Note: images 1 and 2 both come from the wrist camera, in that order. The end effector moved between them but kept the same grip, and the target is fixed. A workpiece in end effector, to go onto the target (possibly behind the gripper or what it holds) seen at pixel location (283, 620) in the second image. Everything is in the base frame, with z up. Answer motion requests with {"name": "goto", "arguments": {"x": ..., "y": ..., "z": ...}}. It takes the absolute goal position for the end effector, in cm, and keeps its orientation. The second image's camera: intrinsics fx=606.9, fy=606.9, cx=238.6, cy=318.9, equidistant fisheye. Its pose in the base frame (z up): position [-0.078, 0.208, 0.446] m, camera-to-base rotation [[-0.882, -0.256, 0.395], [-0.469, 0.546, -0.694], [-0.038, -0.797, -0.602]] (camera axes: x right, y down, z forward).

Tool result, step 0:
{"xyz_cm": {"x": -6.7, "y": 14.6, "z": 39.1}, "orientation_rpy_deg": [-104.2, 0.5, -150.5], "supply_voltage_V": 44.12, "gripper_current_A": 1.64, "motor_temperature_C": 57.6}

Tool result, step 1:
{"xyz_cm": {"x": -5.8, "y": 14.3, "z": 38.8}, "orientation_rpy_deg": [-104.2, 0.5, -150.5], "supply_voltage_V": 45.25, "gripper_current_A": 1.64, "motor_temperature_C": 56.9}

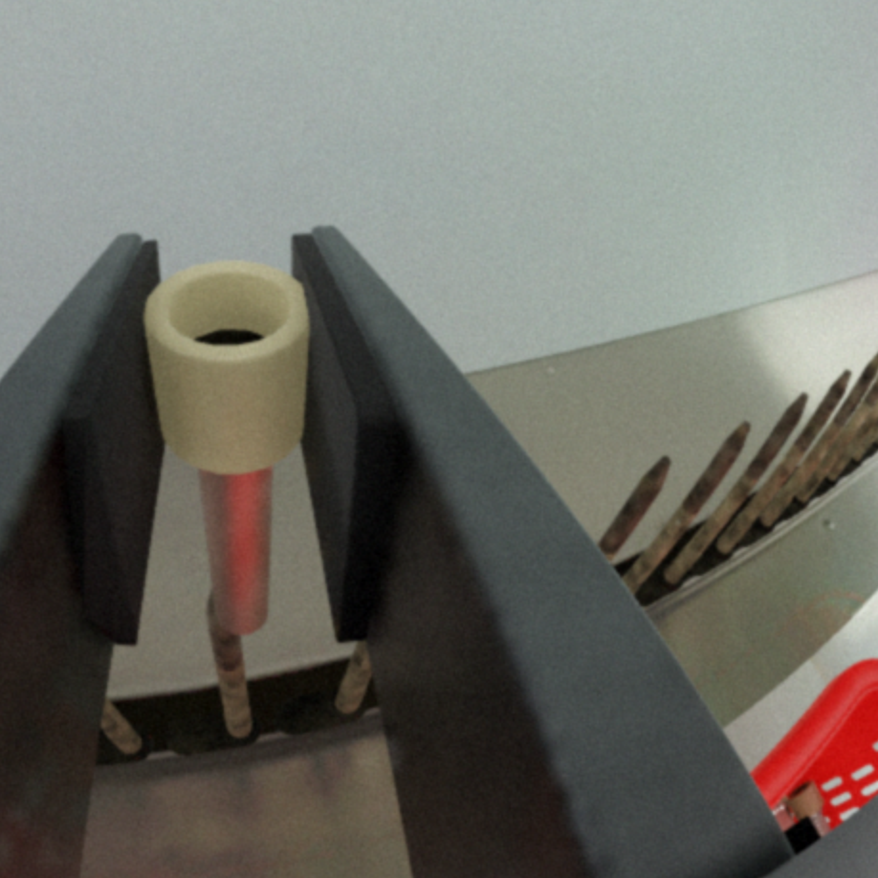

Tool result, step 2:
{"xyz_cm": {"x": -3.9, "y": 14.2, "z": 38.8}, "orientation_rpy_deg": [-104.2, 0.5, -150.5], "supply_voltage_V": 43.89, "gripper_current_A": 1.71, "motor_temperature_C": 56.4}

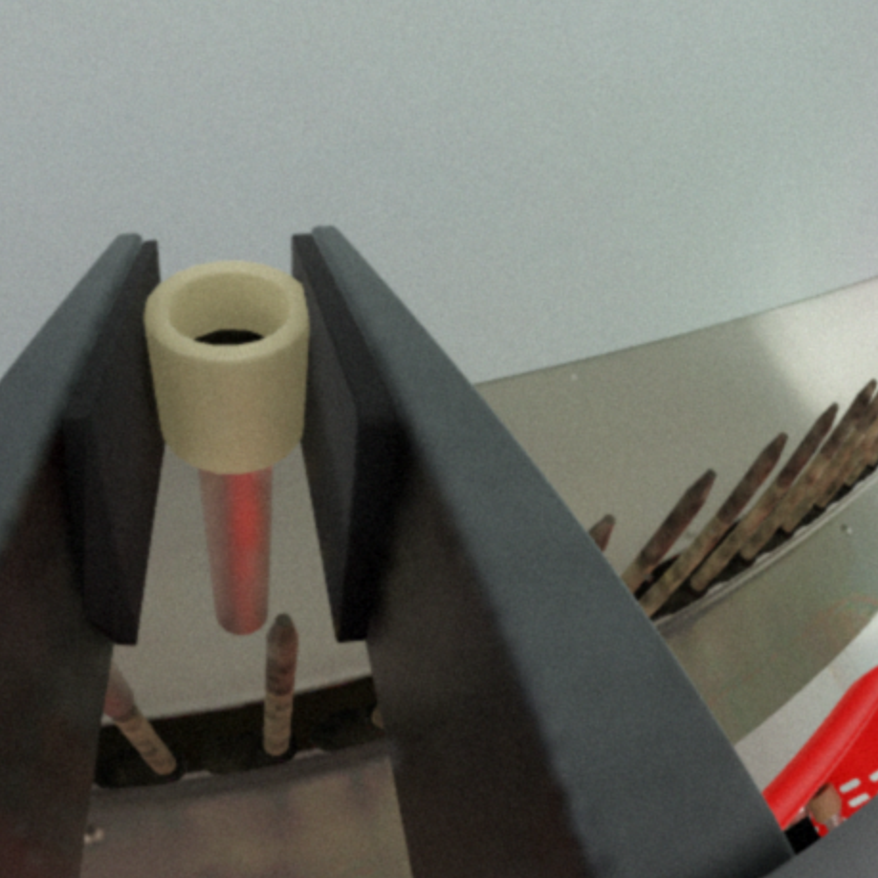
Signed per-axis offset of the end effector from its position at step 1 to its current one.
{"x": 1.9, "y": -0.1, "z": 0.0}
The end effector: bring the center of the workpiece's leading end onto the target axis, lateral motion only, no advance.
{"name": "goto", "arguments": {"x": -4.6, "y": 13.4, "z": 38.8}}
